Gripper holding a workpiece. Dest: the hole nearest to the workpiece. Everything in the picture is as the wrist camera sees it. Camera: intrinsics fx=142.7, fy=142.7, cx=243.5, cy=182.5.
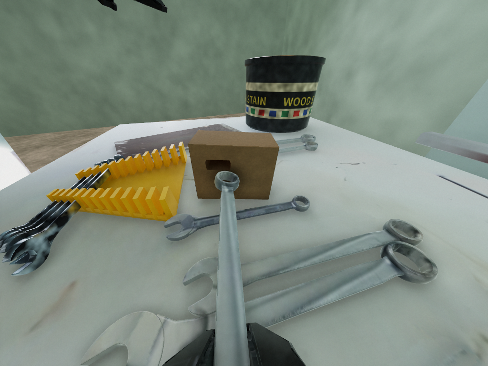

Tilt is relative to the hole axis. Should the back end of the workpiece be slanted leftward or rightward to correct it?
It should be slanted leftward.
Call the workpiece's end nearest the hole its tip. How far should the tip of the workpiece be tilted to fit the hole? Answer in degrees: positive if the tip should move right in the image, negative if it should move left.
+3.7°
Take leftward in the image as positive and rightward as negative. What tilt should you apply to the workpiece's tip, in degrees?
-3.7°
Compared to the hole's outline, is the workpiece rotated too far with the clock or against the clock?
with
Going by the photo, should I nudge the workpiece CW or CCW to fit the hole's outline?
Nudge it 10.7° CCW.
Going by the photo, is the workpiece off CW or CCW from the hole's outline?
It's off 10.7° CW.
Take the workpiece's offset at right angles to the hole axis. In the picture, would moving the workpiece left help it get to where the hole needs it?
Yes
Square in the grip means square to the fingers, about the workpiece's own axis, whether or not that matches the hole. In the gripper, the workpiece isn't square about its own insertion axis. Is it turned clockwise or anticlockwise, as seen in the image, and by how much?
clockwise, 14.0°
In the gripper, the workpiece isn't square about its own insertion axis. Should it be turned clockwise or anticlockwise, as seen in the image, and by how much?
anticlockwise, 14.0°
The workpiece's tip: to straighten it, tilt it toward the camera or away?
Toward, by 2.2°.
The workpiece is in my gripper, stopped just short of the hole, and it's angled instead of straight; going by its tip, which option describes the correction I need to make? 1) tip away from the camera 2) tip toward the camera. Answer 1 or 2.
2
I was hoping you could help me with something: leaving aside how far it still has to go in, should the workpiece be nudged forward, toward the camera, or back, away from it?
forward
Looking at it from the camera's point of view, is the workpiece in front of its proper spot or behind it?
behind
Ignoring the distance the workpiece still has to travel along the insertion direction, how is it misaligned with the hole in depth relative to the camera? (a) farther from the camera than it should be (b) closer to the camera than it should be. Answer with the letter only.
a
